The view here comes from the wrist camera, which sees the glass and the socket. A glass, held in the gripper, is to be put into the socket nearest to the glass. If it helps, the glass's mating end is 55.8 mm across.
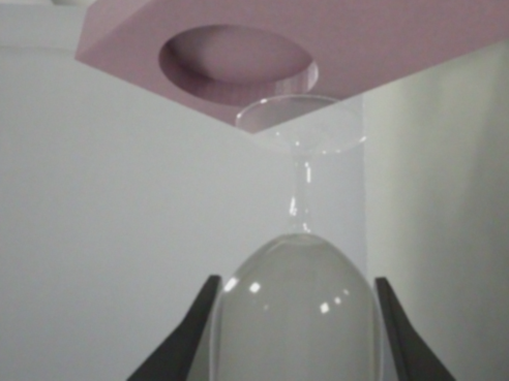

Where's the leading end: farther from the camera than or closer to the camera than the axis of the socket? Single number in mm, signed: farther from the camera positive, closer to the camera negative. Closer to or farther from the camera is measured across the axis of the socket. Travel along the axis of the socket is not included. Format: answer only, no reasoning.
+31.7
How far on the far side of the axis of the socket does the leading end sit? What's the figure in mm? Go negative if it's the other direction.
+31.7
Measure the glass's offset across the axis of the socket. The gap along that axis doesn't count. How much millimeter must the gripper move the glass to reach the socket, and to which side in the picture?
26.0 mm to the left
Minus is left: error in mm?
26.0 mm
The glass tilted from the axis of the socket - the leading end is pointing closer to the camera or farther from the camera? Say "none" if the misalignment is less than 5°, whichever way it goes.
none
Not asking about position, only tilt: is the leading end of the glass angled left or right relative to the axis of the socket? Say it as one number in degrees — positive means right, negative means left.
-0.4
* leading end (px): [302, 126]
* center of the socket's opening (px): [239, 71]
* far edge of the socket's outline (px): [241, 107]
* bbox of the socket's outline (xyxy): [158, 24, 317, 107]
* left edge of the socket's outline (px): [159, 66]
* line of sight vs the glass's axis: 64.2°
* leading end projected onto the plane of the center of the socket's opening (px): [303, 114]
